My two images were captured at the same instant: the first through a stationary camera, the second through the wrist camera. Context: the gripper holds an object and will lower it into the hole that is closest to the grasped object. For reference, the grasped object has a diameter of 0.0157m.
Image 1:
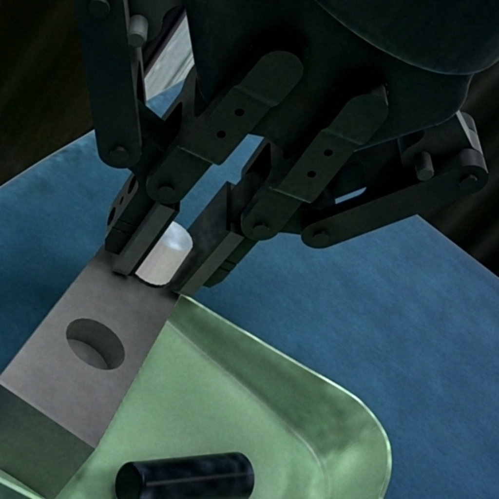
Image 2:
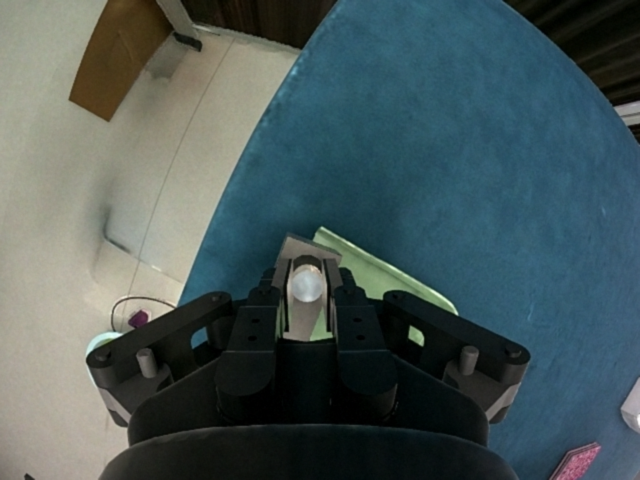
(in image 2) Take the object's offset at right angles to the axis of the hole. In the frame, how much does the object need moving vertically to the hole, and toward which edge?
2.9 mm, toward the top edge
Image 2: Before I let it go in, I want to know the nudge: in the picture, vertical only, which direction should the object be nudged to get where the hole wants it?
Up
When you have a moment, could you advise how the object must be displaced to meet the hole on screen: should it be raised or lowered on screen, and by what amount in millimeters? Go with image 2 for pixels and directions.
Raised, 2.9 mm
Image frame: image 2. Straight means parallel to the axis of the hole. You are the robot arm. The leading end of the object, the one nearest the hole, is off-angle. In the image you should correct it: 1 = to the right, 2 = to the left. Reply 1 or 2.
2
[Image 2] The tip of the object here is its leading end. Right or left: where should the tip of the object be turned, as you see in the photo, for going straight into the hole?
left
